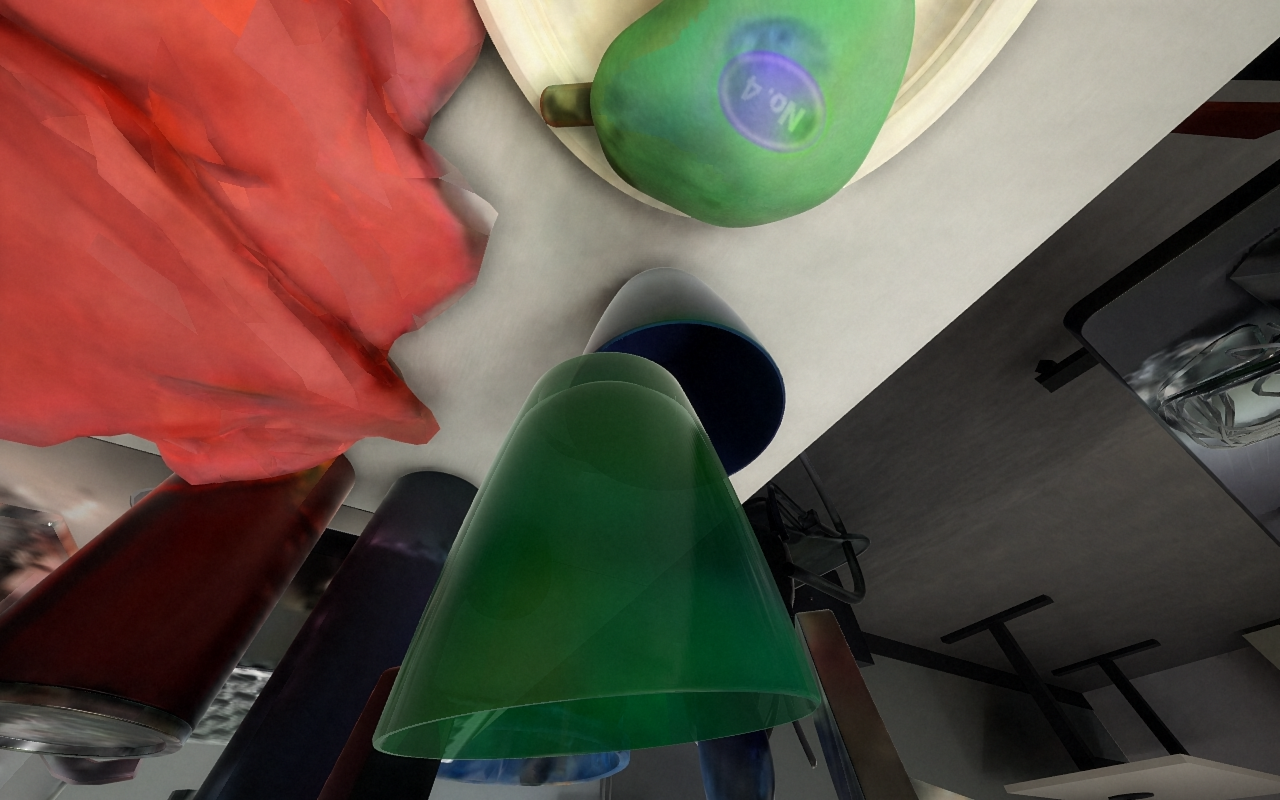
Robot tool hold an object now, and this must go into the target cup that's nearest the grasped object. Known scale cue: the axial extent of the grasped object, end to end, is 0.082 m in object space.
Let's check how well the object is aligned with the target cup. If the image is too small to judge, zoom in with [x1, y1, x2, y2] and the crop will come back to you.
[220, 20, 1000, 800]
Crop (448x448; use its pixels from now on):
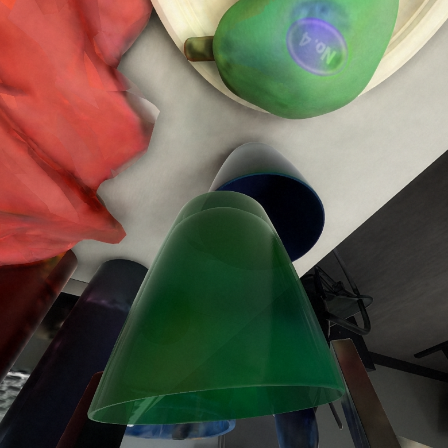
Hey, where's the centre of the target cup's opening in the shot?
(261, 228)
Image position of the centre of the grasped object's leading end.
(222, 224)
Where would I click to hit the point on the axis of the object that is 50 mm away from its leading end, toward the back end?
(225, 311)
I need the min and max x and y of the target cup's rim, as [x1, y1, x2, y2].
[201, 174, 322, 267]
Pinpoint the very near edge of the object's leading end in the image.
(218, 189)
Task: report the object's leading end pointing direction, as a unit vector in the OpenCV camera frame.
[-0.08, -0.71, 0.70]
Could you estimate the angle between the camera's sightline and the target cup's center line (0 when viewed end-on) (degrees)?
42°
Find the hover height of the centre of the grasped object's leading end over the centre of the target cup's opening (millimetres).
8.0 mm
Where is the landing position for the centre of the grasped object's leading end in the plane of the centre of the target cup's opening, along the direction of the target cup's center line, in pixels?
(223, 215)
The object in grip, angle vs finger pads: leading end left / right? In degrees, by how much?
left, 1°
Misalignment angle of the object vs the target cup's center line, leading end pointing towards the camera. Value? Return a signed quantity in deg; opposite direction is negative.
7
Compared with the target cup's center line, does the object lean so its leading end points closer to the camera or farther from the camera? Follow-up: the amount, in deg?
closer, 7°
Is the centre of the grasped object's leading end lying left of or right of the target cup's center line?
left
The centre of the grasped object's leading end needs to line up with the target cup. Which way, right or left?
right
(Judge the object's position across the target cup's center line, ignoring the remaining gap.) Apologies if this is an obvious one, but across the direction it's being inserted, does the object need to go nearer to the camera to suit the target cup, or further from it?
further
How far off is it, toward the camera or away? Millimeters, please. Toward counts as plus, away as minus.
+11.1 mm
